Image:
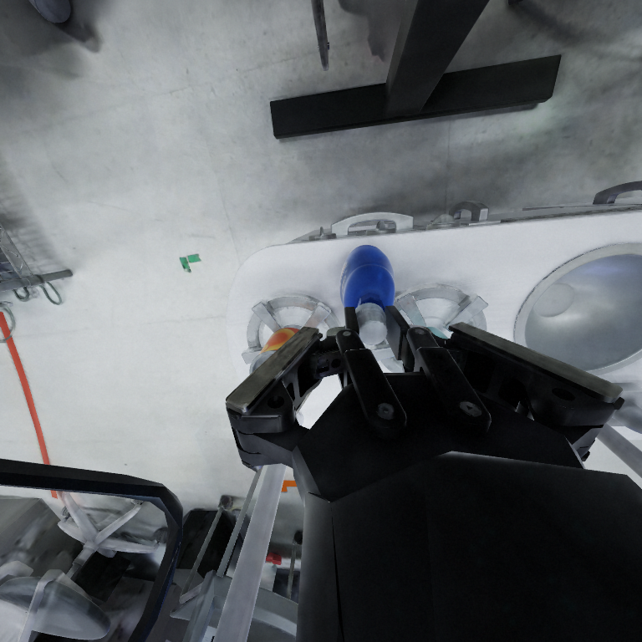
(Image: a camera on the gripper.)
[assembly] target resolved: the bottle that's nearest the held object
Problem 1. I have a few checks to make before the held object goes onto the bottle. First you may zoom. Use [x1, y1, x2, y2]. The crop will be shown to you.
[320, 270, 420, 370]
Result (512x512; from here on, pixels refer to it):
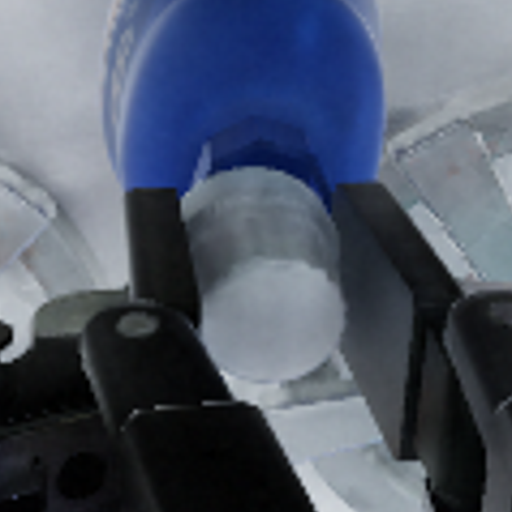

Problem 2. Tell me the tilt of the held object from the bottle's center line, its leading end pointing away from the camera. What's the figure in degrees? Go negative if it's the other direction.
-3

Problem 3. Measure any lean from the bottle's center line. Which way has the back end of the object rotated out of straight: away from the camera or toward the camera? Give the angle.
Away from the camera, 3°

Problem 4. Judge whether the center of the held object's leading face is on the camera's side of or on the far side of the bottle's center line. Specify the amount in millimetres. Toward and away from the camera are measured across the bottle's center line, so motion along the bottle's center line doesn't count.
4.8 mm to the far side
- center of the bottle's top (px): (262, 202)
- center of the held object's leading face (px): (245, 244)
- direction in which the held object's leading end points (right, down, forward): [0.03, -0.44, 0.90]
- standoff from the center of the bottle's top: 3.0 mm
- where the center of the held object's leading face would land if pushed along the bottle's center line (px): (244, 236)
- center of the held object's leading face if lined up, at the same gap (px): (264, 210)
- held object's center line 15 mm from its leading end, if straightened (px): (252, 288)
